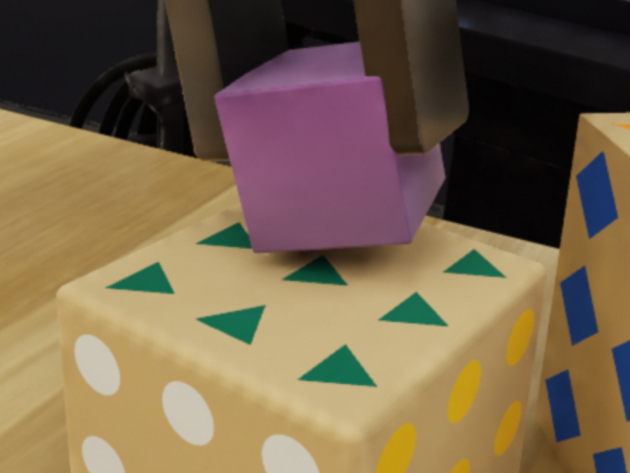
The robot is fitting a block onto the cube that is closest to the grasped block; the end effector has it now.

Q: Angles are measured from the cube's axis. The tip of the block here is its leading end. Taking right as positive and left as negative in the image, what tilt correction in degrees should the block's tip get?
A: -13.7°

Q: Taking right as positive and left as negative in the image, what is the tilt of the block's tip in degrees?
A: 13.7°

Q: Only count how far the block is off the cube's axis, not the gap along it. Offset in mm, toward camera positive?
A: -10 mm

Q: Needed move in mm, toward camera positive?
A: 10 mm

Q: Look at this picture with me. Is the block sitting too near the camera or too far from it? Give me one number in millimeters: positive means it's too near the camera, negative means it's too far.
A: -10 mm

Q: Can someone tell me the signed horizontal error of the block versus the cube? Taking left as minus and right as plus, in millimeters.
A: +5 mm

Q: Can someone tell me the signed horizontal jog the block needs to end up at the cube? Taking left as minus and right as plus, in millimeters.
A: -5 mm

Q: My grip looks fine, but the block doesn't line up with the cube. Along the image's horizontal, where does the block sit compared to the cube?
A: To the right of it.

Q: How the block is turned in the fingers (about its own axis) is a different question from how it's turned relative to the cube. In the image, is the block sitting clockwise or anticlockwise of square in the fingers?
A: anticlockwise

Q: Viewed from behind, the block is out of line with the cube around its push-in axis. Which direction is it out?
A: Counterclockwise

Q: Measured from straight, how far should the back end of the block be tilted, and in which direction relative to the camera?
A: 4.4°, toward the camera

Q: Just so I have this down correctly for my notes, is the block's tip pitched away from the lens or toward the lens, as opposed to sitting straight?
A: Toward

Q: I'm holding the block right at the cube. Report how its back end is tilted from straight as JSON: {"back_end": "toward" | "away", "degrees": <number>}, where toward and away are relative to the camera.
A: {"back_end": "away", "degrees": 4.4}
